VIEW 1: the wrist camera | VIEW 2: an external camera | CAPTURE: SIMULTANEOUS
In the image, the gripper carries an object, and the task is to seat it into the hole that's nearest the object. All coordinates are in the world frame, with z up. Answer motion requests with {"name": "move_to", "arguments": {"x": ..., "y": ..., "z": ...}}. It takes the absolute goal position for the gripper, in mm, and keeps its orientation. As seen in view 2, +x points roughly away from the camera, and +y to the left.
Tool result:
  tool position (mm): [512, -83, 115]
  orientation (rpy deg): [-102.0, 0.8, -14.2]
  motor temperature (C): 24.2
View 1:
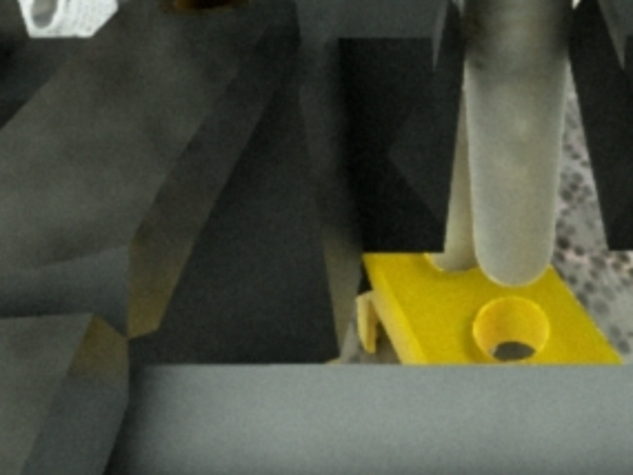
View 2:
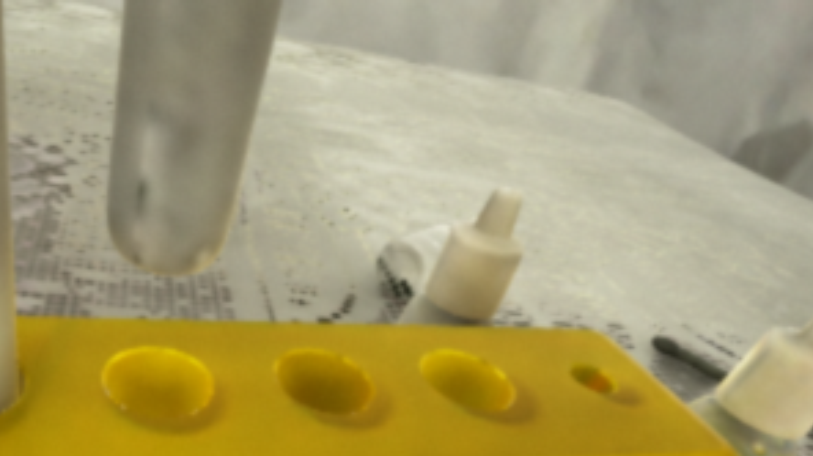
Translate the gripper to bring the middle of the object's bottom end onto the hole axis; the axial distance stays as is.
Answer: {"name": "move_to", "arguments": {"x": 511, "y": -85, "z": 115}}
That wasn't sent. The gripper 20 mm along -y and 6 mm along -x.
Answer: {"name": "move_to", "arguments": {"x": 506, "y": -103, "z": 115}}
